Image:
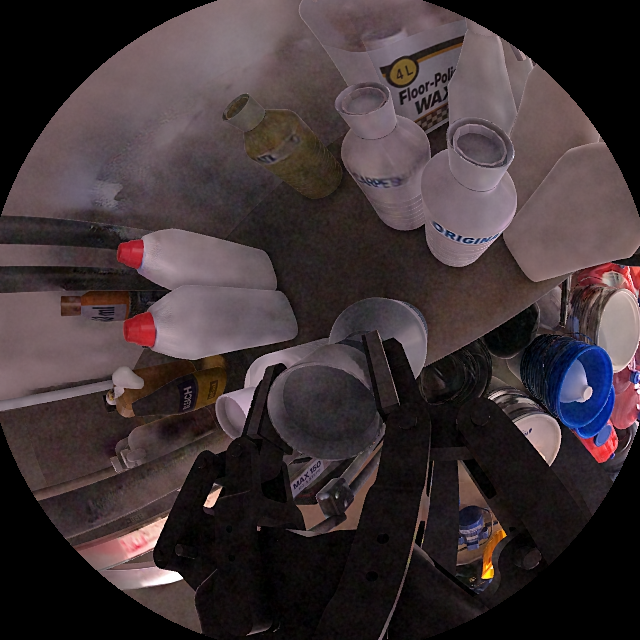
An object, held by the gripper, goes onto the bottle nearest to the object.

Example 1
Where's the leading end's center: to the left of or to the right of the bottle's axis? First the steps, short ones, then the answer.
Leading end at x=338, y=381, bottle at x=349, y=368
Gap along the axis ≈ 23.4 mm
Pushed straight on, it lands at x=353, y=369
Its miss has a component of 4.3 px to the right
Scale that way ≈ 1.67 px/mm
Offset = 4.3 / 1.67 = 2.6 mm
Answer: Right
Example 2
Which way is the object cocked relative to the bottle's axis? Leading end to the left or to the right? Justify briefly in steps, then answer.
Leading end at x=338, y=381
30 mm back along its center line: x=323, y=414
If it were straight, that would be at x=306, y=404
The difference has a component of 16.3 px to the right
At about 2.5 px/mm, that's 16.3 / 2.5 = 6.5 mm
Its tail end leans asin(6.5 / 30) = 13° that way, so its leading end points to the left
Answer: Left
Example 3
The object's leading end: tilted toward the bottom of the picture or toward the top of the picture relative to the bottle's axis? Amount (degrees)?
Up, 5°
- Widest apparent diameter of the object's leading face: 79 px
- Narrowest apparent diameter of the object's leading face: 71 px
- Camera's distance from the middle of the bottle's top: 13.3 cm
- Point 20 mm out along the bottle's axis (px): x=335, y=378
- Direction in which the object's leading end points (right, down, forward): [0.24, -0.15, 0.96]
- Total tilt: 14°
